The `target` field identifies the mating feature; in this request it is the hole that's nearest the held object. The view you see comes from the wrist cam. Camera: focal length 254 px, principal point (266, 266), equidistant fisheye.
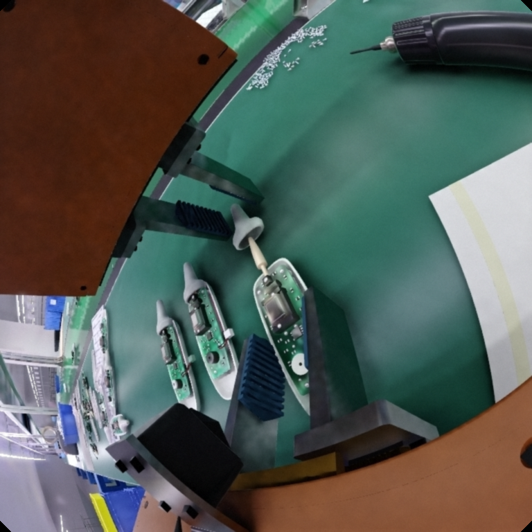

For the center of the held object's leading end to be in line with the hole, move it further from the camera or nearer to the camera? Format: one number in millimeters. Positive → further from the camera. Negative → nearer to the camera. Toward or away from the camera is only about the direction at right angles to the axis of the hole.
1.0
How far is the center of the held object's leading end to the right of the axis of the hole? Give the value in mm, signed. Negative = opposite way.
-0.1
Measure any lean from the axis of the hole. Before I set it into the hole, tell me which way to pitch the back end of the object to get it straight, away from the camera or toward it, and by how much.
Away from the camera by 4.4°
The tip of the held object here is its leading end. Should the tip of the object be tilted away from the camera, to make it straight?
No
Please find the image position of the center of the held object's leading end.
(250, 238)
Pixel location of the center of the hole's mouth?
(249, 237)
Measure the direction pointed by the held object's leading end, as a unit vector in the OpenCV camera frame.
[-0.34, -0.74, 0.58]
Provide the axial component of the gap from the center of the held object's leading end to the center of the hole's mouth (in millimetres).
1.4 mm
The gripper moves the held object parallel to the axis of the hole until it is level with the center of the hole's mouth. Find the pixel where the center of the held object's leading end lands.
(249, 237)
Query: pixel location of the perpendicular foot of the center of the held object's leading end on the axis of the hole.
(250, 239)
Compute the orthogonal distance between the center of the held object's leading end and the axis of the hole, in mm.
1.0 mm
